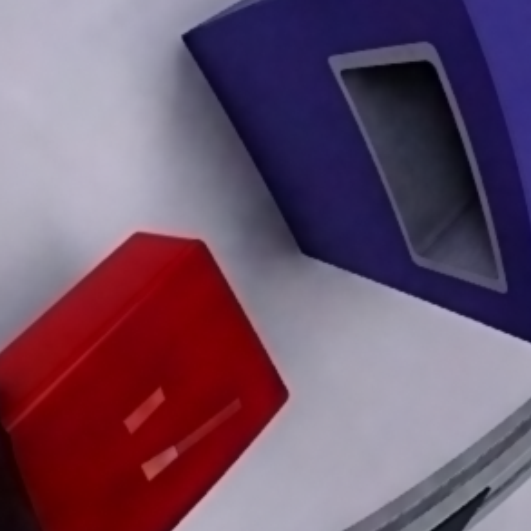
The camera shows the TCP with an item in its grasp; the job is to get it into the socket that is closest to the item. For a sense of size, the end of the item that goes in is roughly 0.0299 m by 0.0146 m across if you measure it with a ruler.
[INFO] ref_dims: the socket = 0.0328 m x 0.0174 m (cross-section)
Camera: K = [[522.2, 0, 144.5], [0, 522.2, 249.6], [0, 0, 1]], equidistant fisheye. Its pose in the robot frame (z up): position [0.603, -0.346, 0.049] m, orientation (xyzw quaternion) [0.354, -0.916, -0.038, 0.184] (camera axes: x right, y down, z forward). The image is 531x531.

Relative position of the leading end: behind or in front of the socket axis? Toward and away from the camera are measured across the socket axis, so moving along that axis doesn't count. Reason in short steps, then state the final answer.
Leading end at (220, 313), socket at (425, 174)
Gap along the axis ≈ 31.9 mm
Pushed straight in, it lands at (376, 182)
Its miss has a component of 42.1 px away from the viewer
Scale that way ≈ 3.79 px/mm
Offset = 42.1 / 3.79 = 11.1 mm
Final answer: Behind
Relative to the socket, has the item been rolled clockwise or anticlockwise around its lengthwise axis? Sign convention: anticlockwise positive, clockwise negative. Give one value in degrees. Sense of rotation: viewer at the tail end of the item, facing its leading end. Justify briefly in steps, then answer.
Across its leading end, its midline runs from (172, 227) to (259, 382)
Matched to the socket, that would run from (167, 227) to (263, 384)
So it's rolled about 4° clockwise
Final answer: -4
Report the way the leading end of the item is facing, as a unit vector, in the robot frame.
[-0.22, -0.94, -0.25]
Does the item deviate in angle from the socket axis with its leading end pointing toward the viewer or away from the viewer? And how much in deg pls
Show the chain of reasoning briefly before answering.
If it were straight, the item would be seen about 80° from end-on
It's seen about 67° from end-on
Its tail end leans 80 - 67 = 13° toward the viewer, so its leading end points away from the viewer
Final answer: Away, 13°
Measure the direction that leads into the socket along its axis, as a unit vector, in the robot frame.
[-0.21, -0.98, 0.00]
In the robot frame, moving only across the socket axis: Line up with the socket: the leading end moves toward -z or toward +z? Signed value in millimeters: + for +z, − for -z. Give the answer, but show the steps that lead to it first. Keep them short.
Move toward the bottom of the picture ≈ 4.0 mm, along [-0.82, 0.18, 0.54]
Move away from the viewer ≈ -11.1 mm, along [-0.53, 0.11, -0.84]
z: 4.0 × 0.54 + -11.1 × -0.84 = 11.5 mm
Final answer: 11.5
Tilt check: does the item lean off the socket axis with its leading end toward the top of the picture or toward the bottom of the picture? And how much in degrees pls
Up, 7°
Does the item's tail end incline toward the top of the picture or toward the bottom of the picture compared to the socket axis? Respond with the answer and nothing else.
Down
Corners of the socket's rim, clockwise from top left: (337, 70), (432, 59), (500, 281), (415, 255)
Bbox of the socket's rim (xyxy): [337, 59, 500, 281]
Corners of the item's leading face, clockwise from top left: (141, 224), (209, 232), (294, 396), (228, 369)
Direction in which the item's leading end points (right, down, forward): [0.70, -0.61, 0.37]
